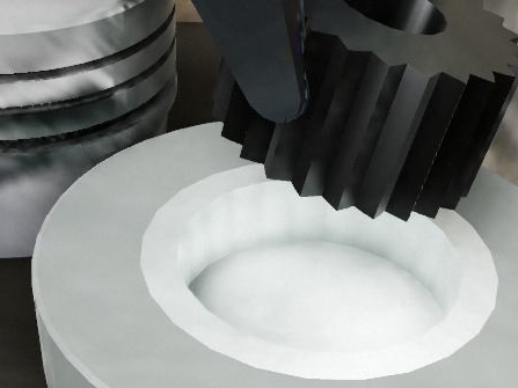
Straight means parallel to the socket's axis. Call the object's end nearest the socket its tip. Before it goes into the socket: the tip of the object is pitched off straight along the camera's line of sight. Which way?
Toward the lens
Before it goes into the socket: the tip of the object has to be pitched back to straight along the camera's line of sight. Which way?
Away from the lens
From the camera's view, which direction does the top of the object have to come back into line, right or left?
Left
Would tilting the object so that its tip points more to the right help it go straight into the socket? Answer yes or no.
yes
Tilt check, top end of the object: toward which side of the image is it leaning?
Right
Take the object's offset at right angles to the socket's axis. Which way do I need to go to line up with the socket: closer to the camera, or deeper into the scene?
Closer to the camera.
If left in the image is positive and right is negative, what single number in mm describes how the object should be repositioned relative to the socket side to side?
+1.1 mm
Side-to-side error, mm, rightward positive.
1.1 mm
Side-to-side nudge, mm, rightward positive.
-1.1 mm
